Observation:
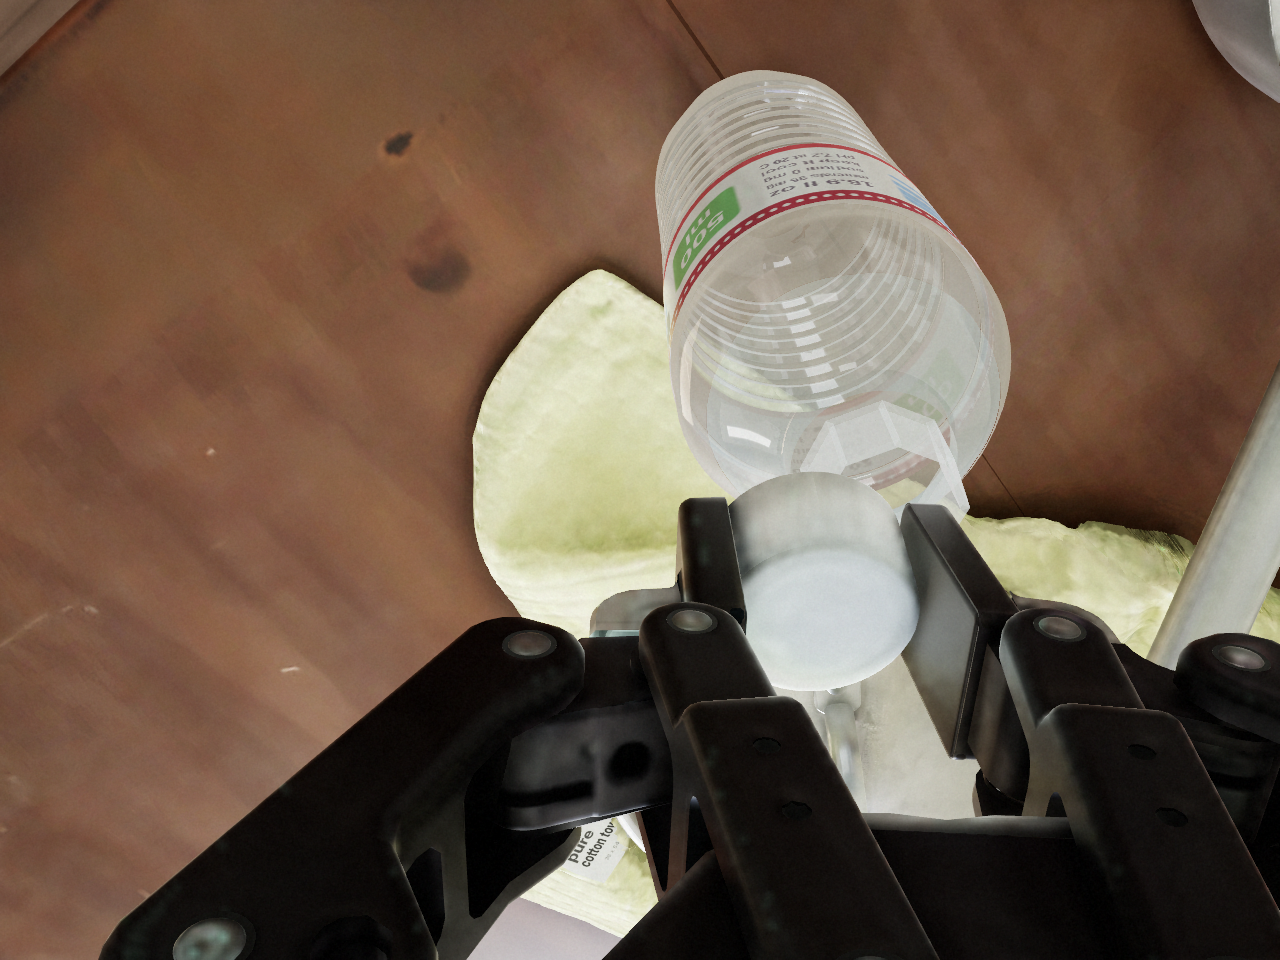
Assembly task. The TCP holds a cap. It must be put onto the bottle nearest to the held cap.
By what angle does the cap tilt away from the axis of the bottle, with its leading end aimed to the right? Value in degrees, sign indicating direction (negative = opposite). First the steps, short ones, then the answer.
Leading end at (803, 549)
10 mm back along its center line: (812, 592)
If it were straight, that would be at (813, 587)
The difference has a component of 2.0 px to the left
At about 6.83 px/mm, that's 2.0 / 6.83 = 0.3 mm
Its rear end leans asin(0.3 / 10) = 2° that way, so its leading end points to the right
So: 2
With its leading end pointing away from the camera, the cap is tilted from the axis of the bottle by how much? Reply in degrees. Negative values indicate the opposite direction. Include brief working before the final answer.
If it were straight, the cap would be seen about 35° from end-on
It's seen about 40° from end-on
Its rear end leans 40 - 35 = 5° further from the camera, so its leading end points nearer to the camera
So: -5
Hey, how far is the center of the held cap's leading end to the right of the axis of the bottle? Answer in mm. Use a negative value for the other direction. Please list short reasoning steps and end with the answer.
Leading end at (803, 549), bottle at (891, 508)
Gap along the axis ≈ 3.9 mm
Pushed straight on, it lands at (800, 535)
Its miss has a component of 95.2 px to the left
Scale that way ≈ 6.47 px/mm
Offset = 95.2 / 6.47 = 14.7 mm
So: -14.7
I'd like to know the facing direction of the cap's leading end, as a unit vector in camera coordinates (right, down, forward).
[-0.01, -0.58, 0.81]
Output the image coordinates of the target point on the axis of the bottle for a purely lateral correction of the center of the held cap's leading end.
(896, 521)
